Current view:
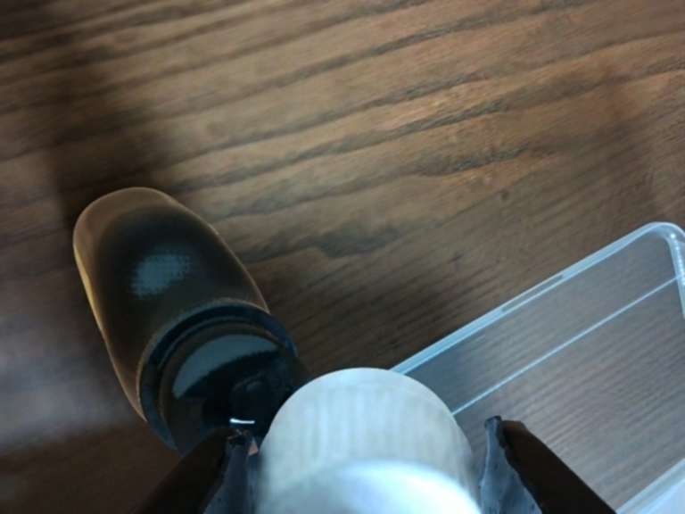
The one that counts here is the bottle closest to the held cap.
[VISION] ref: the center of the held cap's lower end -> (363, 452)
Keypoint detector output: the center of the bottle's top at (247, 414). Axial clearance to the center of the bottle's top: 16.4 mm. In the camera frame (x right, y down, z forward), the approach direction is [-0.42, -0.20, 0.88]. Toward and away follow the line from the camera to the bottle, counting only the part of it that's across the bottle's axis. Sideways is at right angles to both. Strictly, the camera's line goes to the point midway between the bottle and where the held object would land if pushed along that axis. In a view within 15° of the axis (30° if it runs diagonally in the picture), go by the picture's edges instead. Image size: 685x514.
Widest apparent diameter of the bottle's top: 154 px
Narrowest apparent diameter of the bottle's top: 129 px
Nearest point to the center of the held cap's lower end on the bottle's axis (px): (283, 461)
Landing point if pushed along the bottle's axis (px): (319, 408)
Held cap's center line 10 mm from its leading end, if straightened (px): (397, 486)
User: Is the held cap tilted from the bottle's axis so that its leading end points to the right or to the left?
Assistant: Right
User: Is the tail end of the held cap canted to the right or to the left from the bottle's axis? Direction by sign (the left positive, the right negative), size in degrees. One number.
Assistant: +24.4
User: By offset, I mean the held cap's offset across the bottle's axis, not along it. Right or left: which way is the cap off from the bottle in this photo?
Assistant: It's off to the right.
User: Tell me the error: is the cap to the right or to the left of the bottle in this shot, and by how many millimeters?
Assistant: To the right, 9 millimeters
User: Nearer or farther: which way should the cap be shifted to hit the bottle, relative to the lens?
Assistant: Nearer
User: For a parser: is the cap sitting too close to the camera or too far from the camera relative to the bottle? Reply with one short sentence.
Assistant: It is too far from the camera.
